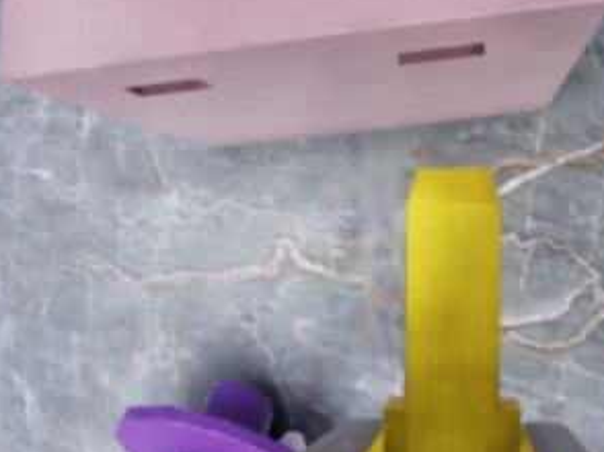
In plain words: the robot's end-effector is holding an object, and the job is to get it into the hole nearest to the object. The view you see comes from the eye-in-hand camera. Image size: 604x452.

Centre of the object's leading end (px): (454, 168)
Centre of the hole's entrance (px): (440, 54)
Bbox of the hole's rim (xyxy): [393, 42, 485, 65]
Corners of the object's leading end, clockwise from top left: (414, 167), (493, 167), (492, 169), (417, 169)
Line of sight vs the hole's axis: 76.6°
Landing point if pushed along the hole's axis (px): (439, 48)

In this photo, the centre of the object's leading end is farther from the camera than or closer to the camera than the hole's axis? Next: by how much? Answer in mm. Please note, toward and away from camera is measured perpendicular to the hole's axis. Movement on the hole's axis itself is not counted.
Closer, 3.9 mm

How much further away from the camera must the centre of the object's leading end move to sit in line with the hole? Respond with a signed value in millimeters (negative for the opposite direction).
3.9

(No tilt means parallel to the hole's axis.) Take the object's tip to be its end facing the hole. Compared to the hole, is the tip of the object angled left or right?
Right.

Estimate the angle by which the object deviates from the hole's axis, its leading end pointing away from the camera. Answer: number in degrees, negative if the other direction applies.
-1.0

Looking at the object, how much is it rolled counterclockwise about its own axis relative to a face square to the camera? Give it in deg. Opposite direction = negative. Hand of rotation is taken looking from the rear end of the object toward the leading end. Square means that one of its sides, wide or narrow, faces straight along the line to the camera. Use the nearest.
2.3
